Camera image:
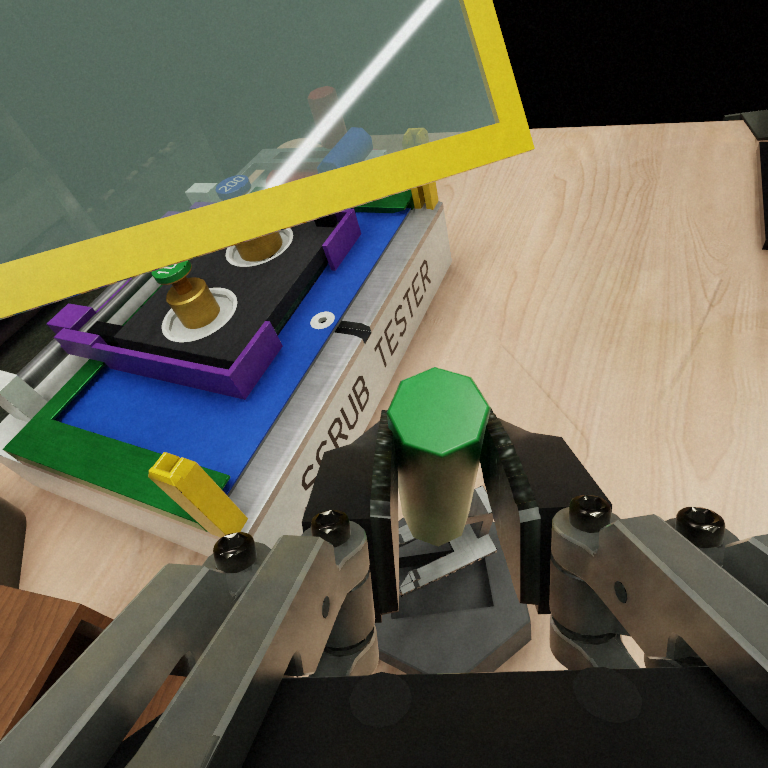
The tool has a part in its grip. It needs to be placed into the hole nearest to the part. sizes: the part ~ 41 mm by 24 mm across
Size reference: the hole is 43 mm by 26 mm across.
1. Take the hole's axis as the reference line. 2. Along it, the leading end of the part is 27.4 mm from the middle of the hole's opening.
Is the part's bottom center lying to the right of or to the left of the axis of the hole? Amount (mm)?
4.5 mm right

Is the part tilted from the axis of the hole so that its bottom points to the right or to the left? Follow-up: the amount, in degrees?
5° left

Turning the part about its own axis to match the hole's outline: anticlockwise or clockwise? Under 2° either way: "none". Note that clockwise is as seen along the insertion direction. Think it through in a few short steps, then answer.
Across its bottom, its midline runs from (388, 567) to (482, 524)
Matched to the hole, that would run from (384, 550) to (487, 540)
So it's rolled about 19° anticlockwise
So: Clockwise

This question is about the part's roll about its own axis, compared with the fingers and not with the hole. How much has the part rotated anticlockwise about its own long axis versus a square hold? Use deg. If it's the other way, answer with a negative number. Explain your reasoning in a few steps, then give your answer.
Across its bottom, its midline runs from (388, 567) to (482, 524)
Square in the fingers, that would run from (384, 548) to (488, 543)
So it's rolled about 22° anticlockwise
So: 22

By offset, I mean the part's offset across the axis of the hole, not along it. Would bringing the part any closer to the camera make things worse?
No

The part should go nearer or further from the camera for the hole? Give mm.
Nearer, 2.8 mm.

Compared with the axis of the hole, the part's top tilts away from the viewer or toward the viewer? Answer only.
Toward

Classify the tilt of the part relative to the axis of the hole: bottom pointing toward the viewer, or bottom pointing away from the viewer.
Away

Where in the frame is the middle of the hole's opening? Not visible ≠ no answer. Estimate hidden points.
(438, 581)

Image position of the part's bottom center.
(436, 545)

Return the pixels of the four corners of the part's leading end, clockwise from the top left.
(376, 539), (467, 497), (497, 552), (401, 597)

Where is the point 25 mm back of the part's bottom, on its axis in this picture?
(436, 528)

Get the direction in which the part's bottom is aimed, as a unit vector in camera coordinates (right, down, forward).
[0.08, 0.52, 0.85]
